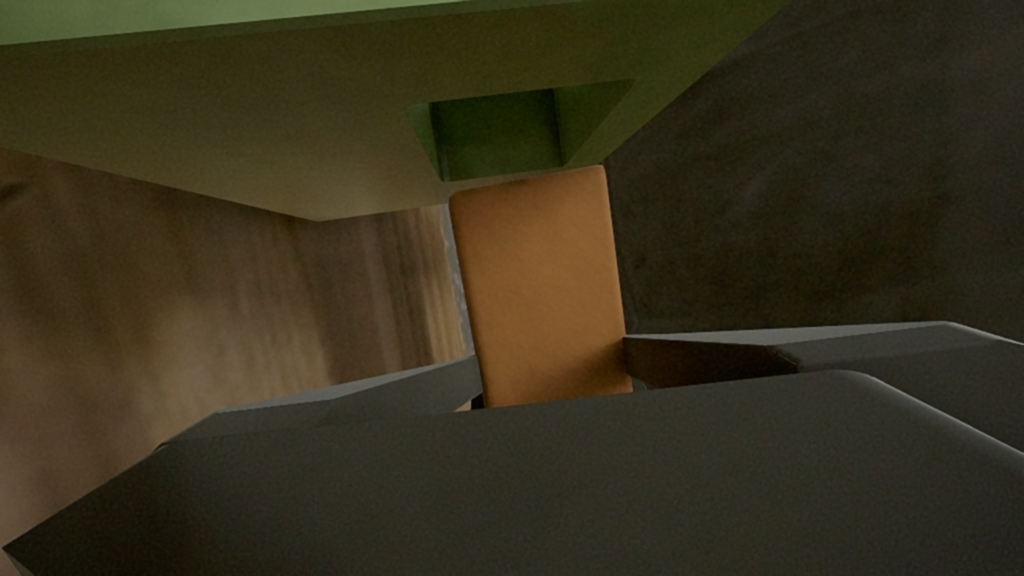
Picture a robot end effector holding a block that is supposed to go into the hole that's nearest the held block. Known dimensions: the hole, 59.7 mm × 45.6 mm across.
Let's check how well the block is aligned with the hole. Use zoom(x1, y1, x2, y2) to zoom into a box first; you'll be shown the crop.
zoom(310, 0, 820, 510)
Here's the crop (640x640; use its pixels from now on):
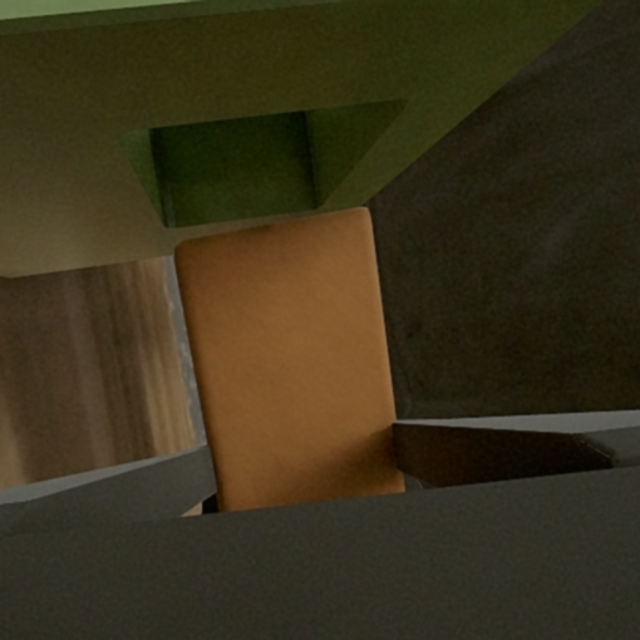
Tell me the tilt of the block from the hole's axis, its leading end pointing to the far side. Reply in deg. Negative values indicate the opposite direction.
-1
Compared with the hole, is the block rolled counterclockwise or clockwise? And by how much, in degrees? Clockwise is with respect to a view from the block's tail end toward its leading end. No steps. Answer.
counterclockwise, 10 deg
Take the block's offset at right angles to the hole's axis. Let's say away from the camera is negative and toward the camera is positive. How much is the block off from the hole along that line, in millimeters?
-15.7 mm
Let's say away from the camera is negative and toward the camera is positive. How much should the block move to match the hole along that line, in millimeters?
+15.7 mm
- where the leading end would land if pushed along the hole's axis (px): (267, 201)
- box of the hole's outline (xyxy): [113, 97, 413, 229]
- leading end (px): (273, 242)
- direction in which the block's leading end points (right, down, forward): [-0.16, -0.98, -0.12]
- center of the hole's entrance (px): (251, 183)
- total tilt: 1 deg
